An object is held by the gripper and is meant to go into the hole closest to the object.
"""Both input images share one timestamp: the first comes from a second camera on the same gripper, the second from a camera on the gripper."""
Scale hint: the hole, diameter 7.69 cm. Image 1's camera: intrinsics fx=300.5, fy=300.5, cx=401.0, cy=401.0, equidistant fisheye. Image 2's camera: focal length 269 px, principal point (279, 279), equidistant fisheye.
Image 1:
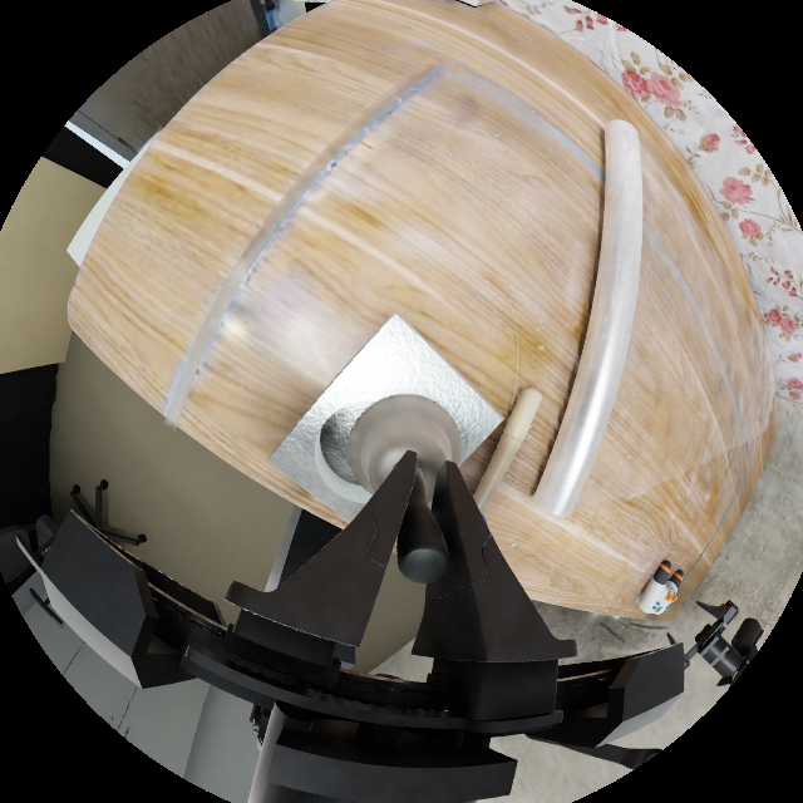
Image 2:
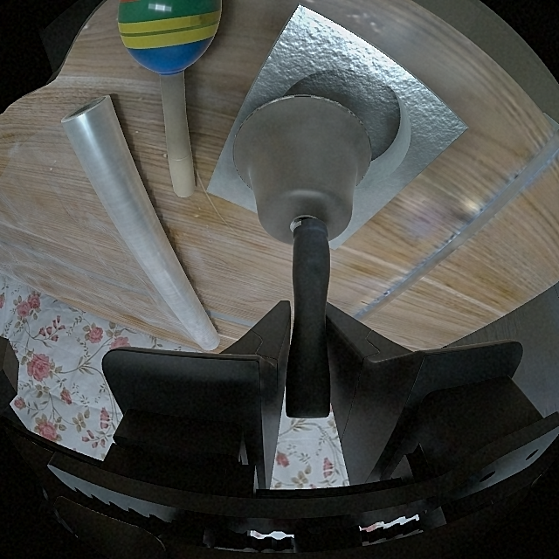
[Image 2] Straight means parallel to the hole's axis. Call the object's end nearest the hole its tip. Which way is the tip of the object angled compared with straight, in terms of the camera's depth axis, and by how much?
Toward the camera, 6°
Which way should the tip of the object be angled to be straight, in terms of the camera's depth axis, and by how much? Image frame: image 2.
Away from the camera, 6°
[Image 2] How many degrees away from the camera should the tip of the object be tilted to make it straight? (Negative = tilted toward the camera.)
6°
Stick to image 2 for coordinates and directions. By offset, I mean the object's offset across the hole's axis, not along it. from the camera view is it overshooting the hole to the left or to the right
to the left
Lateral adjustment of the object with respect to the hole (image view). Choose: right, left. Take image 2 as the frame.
Right
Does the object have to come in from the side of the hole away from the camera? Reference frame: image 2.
Yes
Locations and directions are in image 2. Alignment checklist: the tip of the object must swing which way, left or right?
right
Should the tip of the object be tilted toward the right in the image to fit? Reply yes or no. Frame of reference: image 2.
yes
